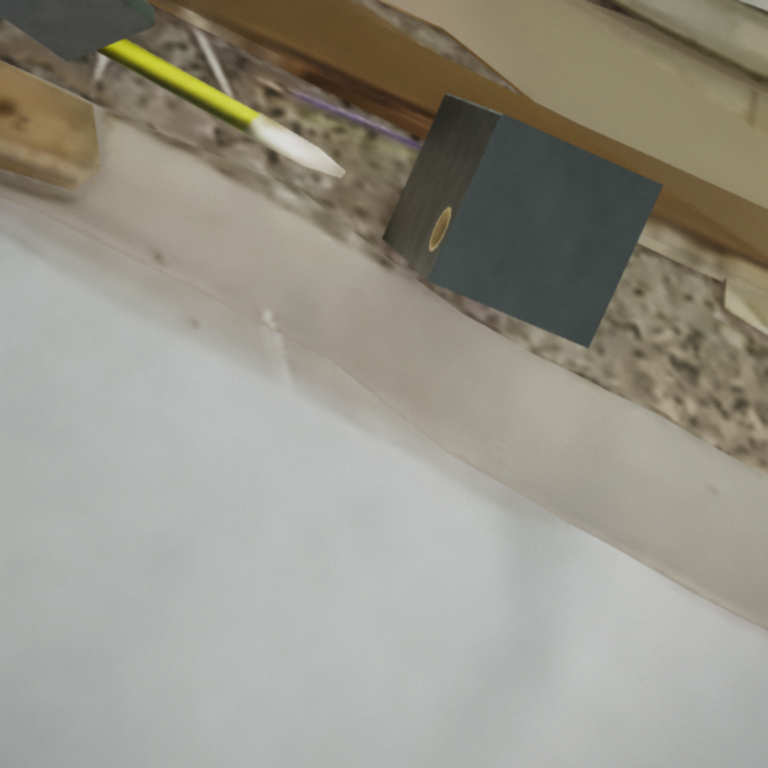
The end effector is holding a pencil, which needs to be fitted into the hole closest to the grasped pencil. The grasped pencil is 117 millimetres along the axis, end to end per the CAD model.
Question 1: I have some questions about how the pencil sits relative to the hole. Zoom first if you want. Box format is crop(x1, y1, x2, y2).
crop(160, 50, 500, 390)
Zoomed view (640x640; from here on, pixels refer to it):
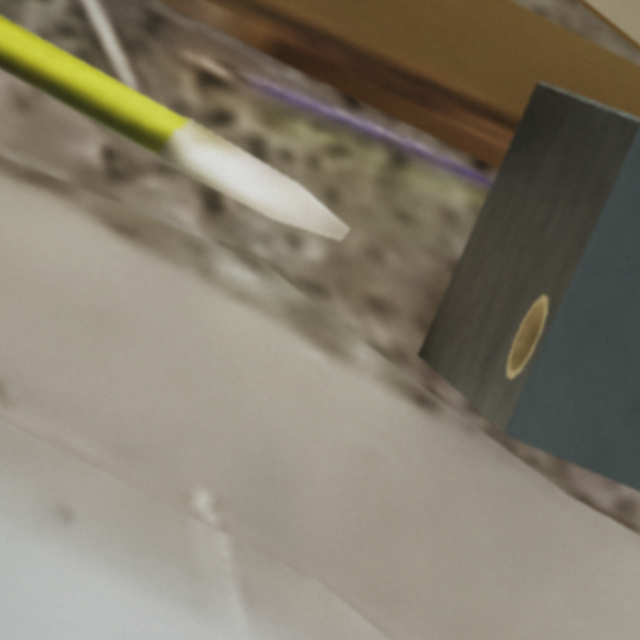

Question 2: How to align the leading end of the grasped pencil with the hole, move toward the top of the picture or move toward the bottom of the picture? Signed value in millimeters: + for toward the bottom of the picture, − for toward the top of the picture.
3

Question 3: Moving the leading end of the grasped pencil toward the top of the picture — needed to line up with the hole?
no

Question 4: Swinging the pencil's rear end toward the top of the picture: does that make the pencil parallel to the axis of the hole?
no

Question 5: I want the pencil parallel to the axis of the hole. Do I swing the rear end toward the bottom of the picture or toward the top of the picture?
down

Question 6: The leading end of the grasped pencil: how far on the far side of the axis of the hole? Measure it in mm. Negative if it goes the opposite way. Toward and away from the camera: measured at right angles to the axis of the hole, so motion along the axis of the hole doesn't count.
-4

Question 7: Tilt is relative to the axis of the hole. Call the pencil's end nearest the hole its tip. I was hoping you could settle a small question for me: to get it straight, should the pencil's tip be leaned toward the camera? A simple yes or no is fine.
No

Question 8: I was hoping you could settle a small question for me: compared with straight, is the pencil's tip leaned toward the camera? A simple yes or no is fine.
Yes
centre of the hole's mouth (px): (527, 336)
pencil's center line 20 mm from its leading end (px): (201, 154)
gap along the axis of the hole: 27 mm
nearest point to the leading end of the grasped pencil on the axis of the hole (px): (331, 253)
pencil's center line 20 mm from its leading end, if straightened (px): (195, 170)
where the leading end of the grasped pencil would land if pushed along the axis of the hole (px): (543, 319)
